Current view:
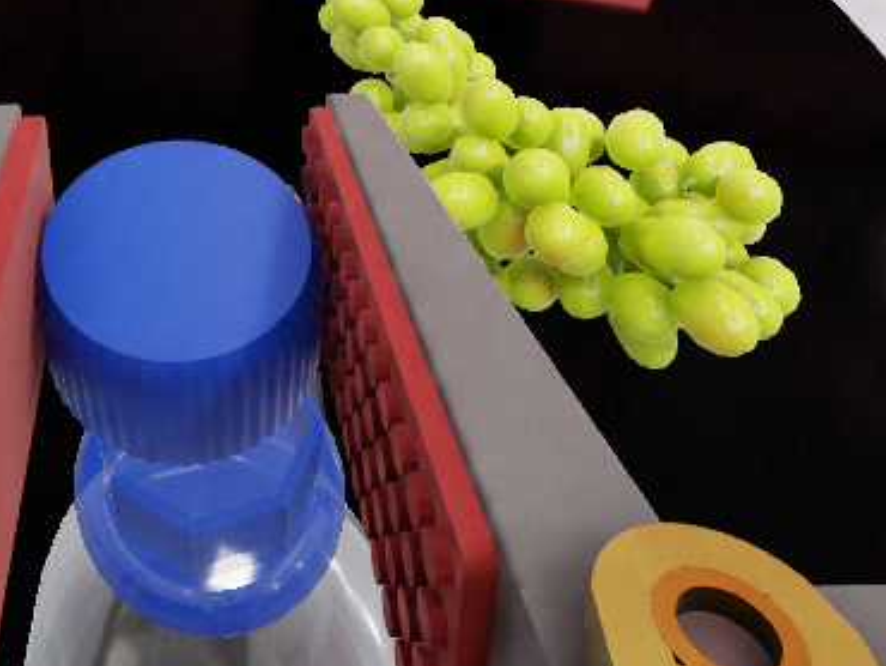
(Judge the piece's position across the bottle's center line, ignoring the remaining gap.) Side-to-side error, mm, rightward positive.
-2.0 mm

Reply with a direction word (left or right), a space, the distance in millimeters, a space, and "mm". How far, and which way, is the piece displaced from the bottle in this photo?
left 2.0 mm

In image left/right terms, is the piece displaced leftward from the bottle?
Yes

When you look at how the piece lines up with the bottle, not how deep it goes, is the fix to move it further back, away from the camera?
No

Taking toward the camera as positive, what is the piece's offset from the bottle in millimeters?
-7.7 mm

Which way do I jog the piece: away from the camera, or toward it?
toward
